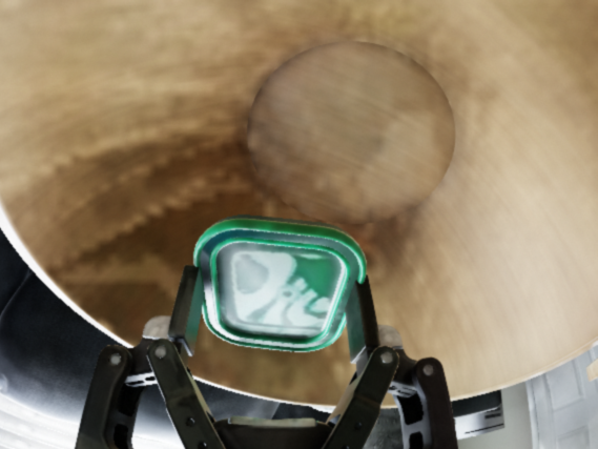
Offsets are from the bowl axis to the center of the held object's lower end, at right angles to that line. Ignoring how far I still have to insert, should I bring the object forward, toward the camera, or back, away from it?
I should bring it forward.
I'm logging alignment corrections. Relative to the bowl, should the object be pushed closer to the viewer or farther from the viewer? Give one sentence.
It should be pushed closer to the viewer.
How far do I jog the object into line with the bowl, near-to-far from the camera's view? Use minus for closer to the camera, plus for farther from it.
-24.5 mm
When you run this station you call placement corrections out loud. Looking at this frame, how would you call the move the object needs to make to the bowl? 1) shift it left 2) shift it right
2
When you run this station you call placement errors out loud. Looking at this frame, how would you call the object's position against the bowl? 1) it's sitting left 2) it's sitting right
1
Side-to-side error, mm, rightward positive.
-37.1 mm
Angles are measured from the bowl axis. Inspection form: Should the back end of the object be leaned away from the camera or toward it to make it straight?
The back end should be leaned 11° away from the camera.
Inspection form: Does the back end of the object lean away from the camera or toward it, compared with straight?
The back end leans 11° toward the camera.
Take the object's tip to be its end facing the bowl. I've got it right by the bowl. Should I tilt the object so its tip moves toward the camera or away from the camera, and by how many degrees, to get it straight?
Tip toward the camera, 11°
